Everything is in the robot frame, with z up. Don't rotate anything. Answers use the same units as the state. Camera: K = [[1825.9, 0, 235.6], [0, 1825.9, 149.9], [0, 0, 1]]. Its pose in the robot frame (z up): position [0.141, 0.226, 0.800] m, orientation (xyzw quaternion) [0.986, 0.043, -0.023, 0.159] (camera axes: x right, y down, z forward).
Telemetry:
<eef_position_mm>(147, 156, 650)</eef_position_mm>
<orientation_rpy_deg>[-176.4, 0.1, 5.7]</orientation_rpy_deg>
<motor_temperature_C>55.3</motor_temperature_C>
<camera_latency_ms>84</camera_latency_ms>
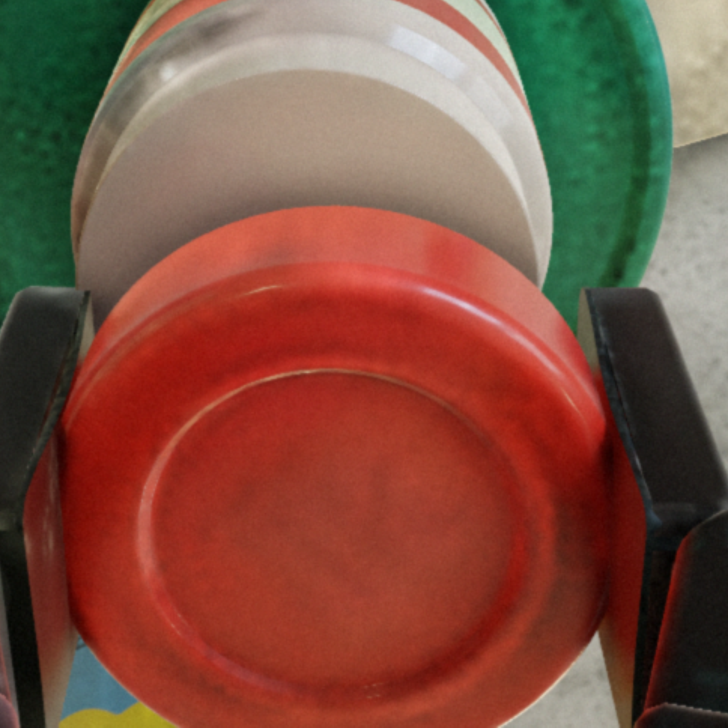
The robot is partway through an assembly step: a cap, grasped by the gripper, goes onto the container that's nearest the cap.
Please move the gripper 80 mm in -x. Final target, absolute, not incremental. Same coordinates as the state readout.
(67, 156, 650)
